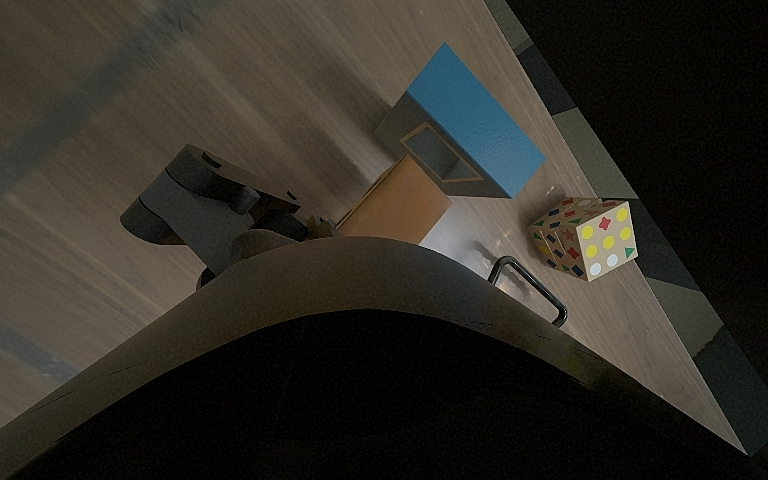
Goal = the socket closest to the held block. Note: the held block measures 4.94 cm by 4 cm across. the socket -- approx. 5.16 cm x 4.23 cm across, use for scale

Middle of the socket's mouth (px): x=436, y=157
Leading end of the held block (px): x=414, y=186
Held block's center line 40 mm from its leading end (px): x=375, y=230
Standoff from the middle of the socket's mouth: 24.1 mm
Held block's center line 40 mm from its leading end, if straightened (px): x=376, y=233
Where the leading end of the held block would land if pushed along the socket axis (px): x=436, y=157

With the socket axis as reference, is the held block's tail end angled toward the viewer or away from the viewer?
Toward

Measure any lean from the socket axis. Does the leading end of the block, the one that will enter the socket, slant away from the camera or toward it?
away

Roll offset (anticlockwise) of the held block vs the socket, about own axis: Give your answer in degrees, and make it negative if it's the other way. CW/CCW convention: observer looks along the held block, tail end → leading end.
2

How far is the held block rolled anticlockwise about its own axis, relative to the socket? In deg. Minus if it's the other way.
2
